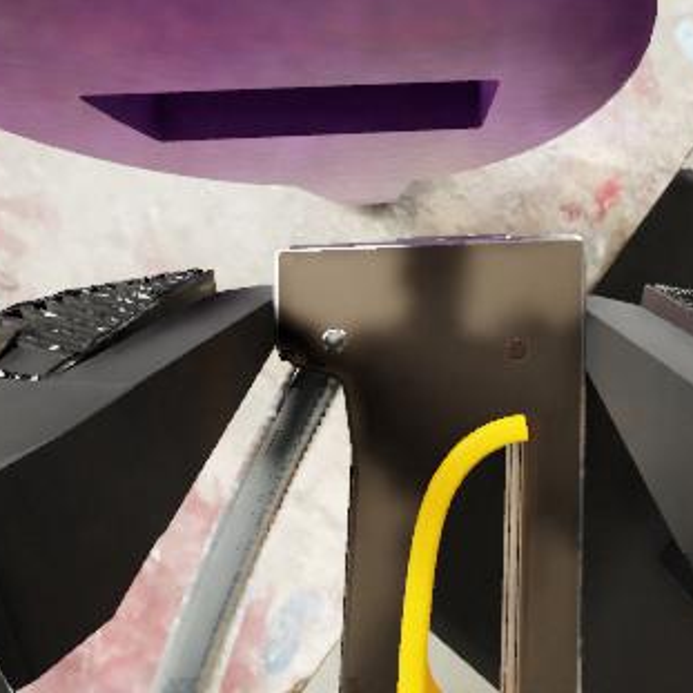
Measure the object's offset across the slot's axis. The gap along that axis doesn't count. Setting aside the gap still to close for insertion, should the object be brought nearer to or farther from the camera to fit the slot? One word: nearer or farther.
nearer
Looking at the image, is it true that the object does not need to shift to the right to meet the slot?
Yes
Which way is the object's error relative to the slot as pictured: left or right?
Right
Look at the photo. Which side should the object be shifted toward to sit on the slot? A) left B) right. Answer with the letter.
A
